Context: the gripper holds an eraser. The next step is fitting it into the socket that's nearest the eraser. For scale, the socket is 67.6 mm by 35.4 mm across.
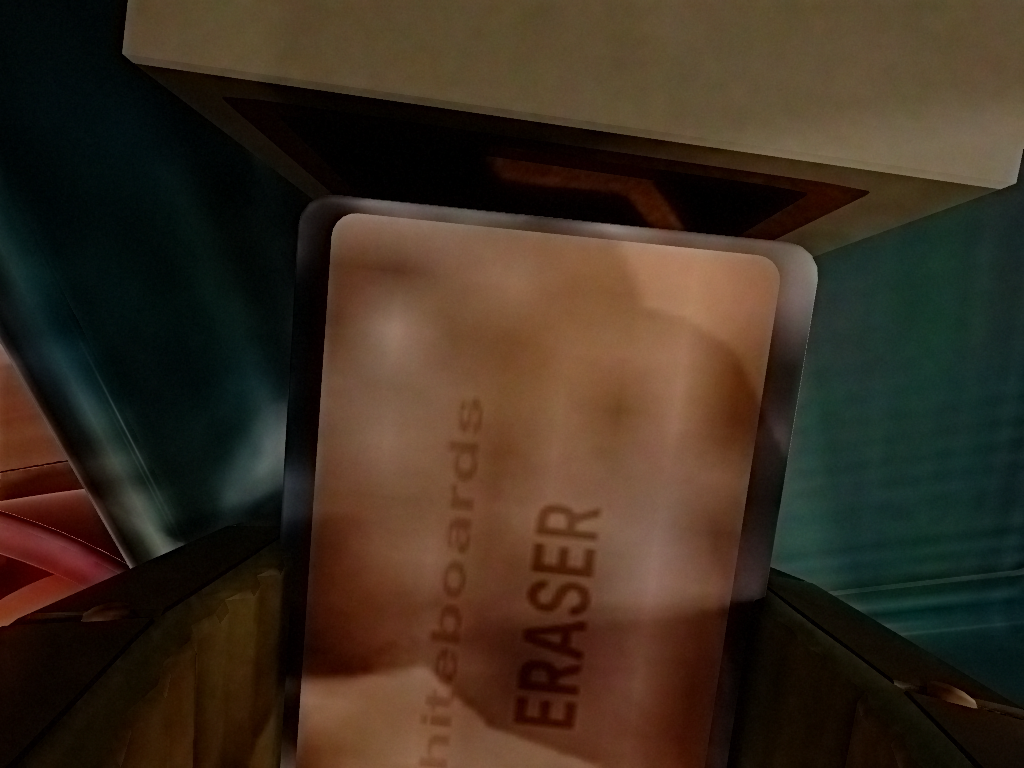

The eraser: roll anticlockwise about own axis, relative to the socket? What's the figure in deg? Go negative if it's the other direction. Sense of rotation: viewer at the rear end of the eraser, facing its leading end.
-1
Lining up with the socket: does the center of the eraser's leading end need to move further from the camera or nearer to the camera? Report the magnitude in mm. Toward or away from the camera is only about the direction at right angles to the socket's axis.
6.0 mm further
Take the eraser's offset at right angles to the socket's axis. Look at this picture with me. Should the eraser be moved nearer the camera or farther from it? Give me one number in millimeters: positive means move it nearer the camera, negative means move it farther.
-6.0 mm
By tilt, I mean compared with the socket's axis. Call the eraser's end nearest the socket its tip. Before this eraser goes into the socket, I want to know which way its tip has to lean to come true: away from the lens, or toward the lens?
Away from the lens
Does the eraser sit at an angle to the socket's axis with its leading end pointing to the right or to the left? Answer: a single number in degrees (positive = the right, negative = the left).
-3
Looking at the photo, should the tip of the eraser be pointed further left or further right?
It should be pointed further right.
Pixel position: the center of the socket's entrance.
(537, 200)
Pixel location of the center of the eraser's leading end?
(552, 242)
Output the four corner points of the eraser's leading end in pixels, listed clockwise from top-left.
(305, 189), (818, 242), (713, 276), (379, 241)
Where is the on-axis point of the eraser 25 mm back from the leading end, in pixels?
(534, 406)
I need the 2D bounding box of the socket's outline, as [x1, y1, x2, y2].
[275, 113, 812, 255]
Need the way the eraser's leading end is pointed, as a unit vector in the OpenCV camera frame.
[0.10, -0.99, -0.09]
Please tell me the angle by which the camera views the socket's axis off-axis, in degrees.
72
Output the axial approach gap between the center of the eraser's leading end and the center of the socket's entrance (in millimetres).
7.8
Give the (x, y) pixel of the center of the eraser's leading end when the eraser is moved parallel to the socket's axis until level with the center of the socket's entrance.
(560, 190)
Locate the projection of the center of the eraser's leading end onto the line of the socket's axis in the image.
(529, 248)
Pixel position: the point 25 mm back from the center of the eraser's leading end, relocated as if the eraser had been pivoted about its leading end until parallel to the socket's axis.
(526, 406)
